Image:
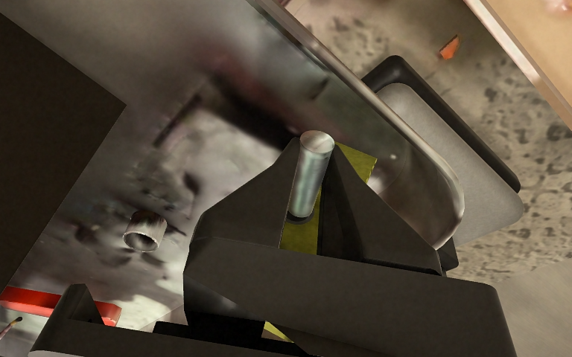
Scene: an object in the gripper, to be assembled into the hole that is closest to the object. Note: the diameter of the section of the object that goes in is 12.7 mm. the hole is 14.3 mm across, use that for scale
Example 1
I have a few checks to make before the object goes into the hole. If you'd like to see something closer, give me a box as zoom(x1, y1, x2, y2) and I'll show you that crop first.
zoom(230, 120, 350, 240)
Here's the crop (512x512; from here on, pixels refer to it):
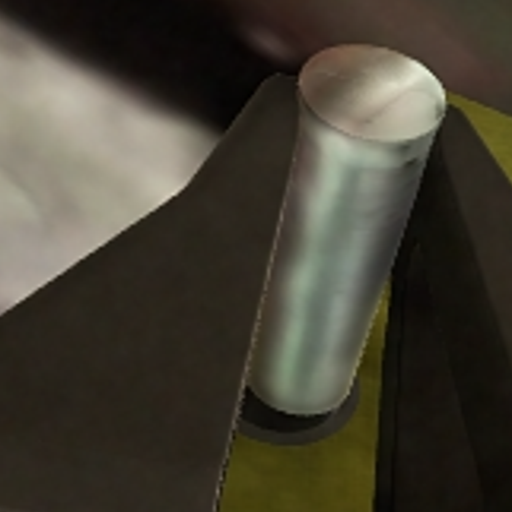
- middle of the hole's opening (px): (279, 379)
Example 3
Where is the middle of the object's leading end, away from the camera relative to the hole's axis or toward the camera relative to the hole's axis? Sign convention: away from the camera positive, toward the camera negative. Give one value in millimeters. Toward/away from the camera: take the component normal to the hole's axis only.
-0.5
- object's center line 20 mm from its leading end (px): (331, 247)
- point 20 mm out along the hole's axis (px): (310, 256)
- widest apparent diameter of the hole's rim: 131 px
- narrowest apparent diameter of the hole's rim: 99 px
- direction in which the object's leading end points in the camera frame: [-0.15, 0.70, 0.70]
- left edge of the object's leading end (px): (243, 361)
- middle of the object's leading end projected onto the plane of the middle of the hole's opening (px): (293, 387)
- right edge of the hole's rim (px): (343, 396)
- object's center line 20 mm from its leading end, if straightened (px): (329, 250)
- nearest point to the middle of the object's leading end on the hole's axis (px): (282, 368)
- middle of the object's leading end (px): (296, 375)
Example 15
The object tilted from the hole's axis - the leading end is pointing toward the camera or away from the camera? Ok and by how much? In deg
1 degree toward
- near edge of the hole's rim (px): (266, 429)
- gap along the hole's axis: 2.0 mm
